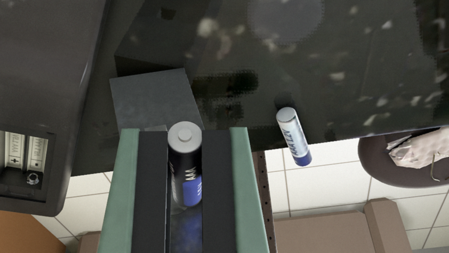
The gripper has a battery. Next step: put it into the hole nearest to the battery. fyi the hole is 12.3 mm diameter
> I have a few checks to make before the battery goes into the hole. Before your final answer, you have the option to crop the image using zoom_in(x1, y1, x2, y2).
zoom_in(120, 110, 240, 230)
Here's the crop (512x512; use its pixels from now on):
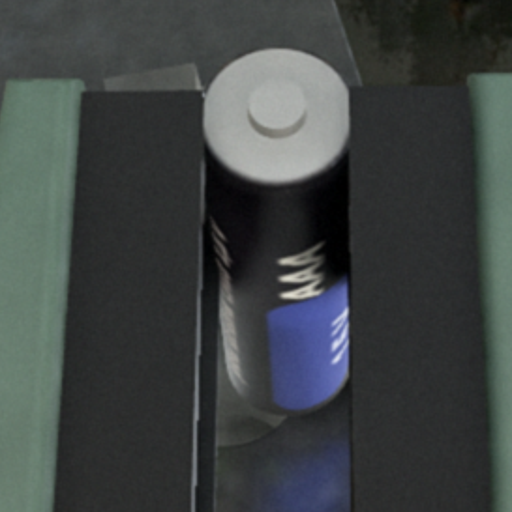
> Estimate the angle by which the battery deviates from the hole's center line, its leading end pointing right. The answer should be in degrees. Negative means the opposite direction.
+1
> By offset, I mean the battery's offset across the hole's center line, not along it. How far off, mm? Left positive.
-5.3 mm
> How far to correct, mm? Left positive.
5.3 mm
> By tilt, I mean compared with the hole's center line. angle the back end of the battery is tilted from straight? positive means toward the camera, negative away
+10°
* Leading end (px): (289, 360)
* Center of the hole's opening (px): (225, 379)
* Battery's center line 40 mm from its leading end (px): (278, 136)
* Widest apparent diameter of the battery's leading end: 125 px
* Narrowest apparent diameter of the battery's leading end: 117 px
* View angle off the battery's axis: 21°
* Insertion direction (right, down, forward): [-0.07, 0.63, 0.77]
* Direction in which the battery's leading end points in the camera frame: [-0.06, 0.49, 0.87]
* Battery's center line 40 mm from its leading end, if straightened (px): (292, 50)
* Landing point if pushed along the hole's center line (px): (289, 378)
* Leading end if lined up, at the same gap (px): (225, 360)
